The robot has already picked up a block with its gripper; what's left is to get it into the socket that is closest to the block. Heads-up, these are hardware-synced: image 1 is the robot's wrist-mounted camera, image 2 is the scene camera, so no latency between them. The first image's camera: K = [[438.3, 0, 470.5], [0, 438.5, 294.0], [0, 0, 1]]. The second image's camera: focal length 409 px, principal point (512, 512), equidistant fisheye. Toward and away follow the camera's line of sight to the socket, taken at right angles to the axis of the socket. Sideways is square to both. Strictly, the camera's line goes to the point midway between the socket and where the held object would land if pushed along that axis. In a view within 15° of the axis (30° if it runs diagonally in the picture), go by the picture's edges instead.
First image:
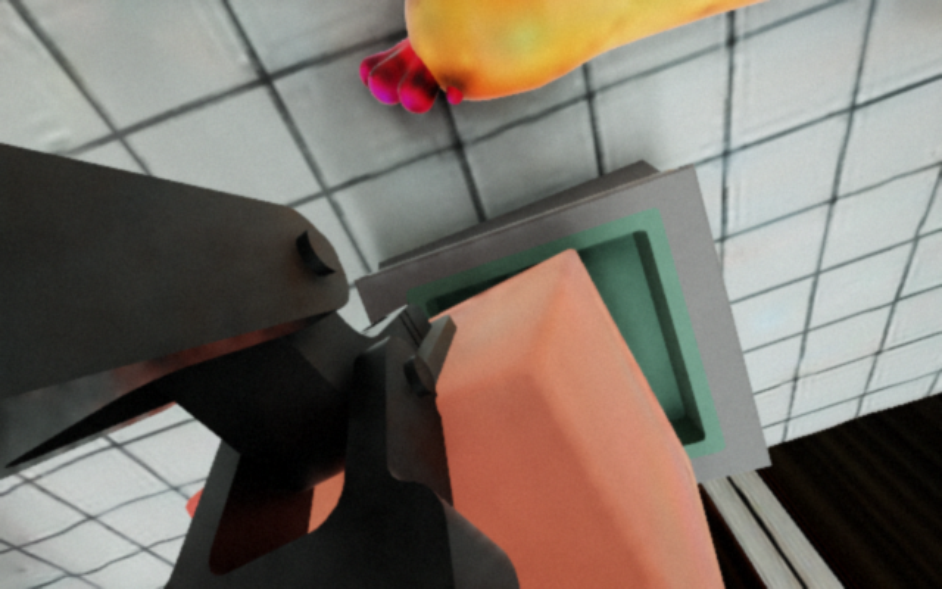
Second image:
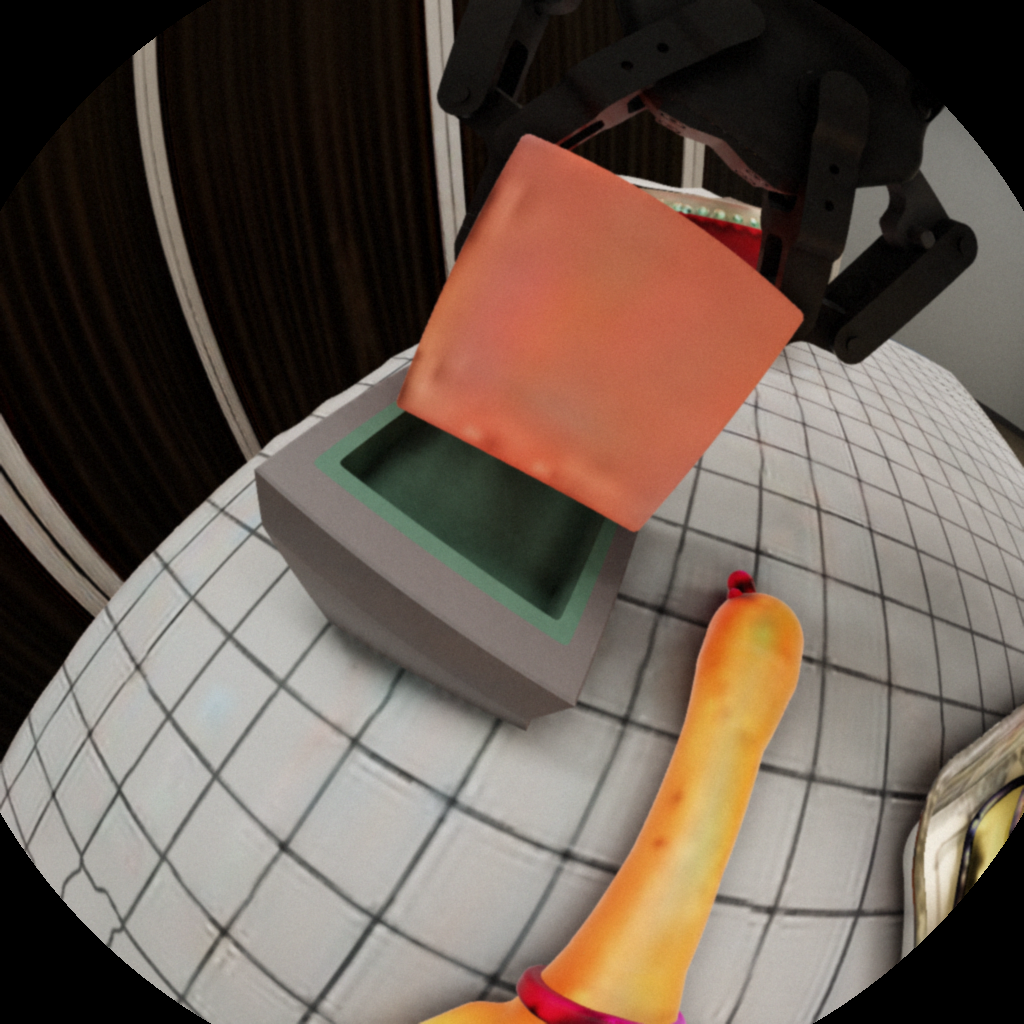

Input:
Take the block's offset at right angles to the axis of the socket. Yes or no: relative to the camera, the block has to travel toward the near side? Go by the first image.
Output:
Yes

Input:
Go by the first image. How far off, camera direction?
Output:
2.6 mm too far from the camera.

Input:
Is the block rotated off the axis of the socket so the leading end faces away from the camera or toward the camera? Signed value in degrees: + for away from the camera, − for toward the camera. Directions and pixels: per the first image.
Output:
-4

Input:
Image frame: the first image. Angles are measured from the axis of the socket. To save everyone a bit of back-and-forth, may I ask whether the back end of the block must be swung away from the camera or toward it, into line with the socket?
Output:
Toward

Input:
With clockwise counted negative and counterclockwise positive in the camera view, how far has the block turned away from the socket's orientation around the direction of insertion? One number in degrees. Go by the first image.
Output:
+11°

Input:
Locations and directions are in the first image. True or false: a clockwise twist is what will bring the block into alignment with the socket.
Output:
True

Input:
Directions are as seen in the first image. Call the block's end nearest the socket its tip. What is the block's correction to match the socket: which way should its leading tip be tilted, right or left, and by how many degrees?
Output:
Left, 13 degrees
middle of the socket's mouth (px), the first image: (565, 370)
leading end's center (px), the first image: (523, 400)
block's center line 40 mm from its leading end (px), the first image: (490, 497)
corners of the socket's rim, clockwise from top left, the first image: (423, 301), (647, 227), (706, 440), (495, 494)
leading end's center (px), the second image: (535, 421)
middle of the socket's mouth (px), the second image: (505, 467)
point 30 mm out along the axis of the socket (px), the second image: (552, 395)
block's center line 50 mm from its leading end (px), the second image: (620, 282)
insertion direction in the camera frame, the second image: [-0.41, 0.54, 0.74]
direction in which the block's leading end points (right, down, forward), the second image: [-0.45, 0.70, 0.56]
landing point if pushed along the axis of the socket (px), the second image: (522, 442)
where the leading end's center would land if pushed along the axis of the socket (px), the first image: (522, 387)
